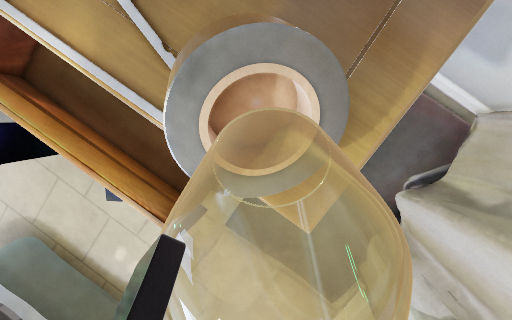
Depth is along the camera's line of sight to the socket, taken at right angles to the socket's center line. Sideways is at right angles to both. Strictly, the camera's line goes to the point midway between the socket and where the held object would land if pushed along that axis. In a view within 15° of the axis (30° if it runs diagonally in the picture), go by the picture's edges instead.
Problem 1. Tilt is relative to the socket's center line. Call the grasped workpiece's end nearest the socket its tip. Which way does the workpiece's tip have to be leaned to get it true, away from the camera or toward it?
Toward

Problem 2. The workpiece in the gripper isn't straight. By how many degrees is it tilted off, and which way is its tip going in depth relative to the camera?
5°, tip away from the camera

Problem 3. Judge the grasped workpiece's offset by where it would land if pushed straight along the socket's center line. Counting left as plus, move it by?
-4.4 mm

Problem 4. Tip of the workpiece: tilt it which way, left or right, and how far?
11° to the left

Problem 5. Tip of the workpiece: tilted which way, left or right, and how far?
11° to the right

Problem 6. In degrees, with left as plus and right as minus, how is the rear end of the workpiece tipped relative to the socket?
+11°

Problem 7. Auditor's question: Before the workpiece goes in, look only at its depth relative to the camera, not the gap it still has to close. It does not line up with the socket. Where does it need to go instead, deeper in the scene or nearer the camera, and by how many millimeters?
Deeper in the scene, 13.0 mm

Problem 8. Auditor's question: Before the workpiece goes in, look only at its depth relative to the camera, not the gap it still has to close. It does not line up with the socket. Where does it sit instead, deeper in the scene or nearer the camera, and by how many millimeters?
Nearer the camera, 13.0 mm
